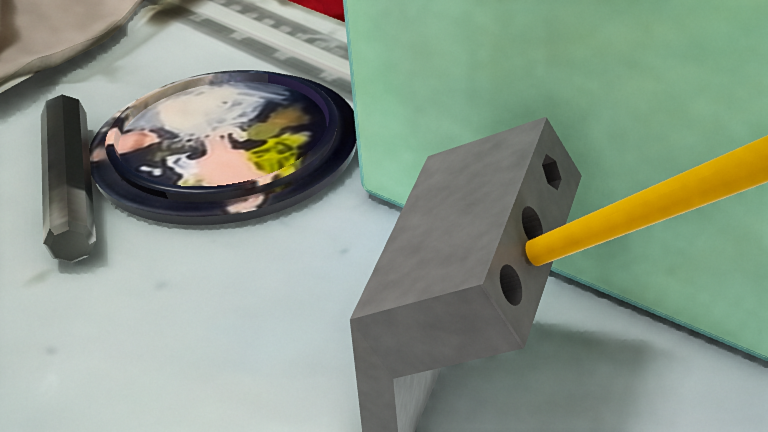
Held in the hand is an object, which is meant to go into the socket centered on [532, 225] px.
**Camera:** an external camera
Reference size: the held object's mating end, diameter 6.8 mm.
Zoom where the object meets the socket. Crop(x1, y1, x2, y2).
crop(470, 200, 620, 350)
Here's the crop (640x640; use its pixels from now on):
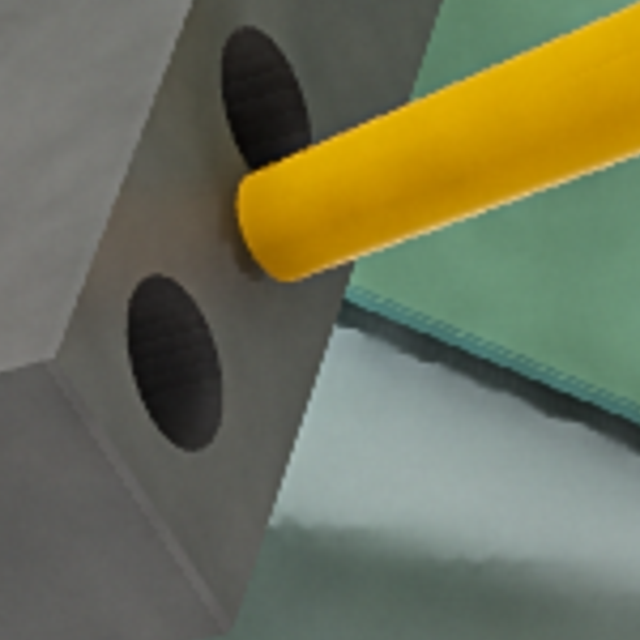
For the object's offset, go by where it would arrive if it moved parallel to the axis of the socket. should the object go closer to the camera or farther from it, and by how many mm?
farther from the camera, 5.9 mm
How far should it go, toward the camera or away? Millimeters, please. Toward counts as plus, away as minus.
-5.9 mm
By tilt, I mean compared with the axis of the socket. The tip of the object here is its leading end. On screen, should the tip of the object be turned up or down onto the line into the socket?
up
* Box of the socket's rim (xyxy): [220, 25, 311, 195]
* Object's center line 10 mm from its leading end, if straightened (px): (433,183)
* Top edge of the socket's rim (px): (242,26)
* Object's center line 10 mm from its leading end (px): (423,166)
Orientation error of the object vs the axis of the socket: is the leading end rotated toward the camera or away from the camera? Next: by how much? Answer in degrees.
3° away
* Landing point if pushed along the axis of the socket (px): (250,233)
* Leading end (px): (271,227)
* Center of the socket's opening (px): (266,110)
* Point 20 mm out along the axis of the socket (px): (589,17)
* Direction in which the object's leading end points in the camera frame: [-0.74, 0.34, 0.58]
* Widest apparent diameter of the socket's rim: 175 px
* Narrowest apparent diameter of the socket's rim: 80 px
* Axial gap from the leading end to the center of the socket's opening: 1.4 mm
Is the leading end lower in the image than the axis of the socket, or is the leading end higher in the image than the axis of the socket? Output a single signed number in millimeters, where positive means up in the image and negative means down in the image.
-6.2
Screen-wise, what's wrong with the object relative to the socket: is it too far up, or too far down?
It's too far down on the screen.
